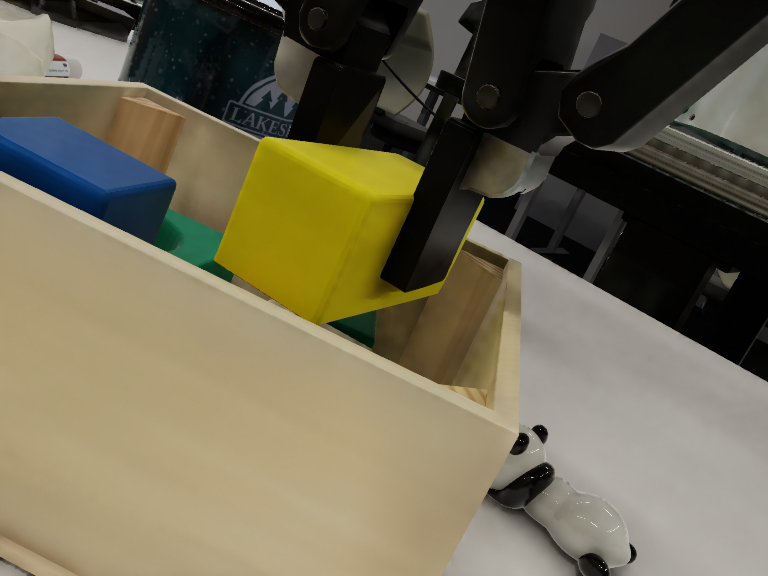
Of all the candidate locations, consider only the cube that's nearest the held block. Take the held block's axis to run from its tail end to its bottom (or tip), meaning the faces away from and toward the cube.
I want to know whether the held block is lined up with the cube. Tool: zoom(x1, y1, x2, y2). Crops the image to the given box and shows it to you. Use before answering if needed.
zoom(110, 100, 500, 490)
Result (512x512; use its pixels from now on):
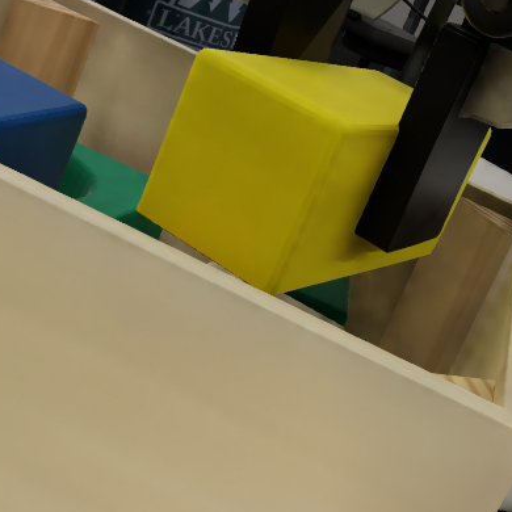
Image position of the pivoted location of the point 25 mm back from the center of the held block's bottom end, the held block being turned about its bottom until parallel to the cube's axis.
(354, 108)
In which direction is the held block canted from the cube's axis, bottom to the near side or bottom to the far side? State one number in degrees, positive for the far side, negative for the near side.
1.8
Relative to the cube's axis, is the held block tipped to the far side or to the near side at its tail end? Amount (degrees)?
near side, 1.8°
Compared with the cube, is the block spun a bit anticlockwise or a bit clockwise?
clockwise
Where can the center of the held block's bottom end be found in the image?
(298, 235)
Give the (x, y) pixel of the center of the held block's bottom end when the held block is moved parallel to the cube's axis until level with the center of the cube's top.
(262, 317)
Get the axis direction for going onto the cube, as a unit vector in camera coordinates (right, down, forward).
[-0.40, 0.87, 0.27]
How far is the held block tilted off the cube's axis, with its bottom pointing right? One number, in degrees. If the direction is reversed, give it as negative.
1.2
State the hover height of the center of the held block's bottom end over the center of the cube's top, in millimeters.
17.2 mm
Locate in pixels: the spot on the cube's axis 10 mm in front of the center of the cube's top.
(273, 260)
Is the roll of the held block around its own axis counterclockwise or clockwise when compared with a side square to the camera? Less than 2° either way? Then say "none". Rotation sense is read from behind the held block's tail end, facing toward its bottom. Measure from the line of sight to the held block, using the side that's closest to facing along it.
clockwise
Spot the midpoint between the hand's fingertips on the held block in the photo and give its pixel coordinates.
(319, 195)
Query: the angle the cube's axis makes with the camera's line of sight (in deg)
68.7°
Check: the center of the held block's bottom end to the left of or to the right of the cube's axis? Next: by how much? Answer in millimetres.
right, 2.4 mm
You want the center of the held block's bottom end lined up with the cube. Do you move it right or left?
left
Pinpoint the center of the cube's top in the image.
(252, 307)
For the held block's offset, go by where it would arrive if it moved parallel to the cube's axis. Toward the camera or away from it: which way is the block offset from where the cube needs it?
Toward
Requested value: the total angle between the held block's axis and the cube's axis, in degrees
2.2°
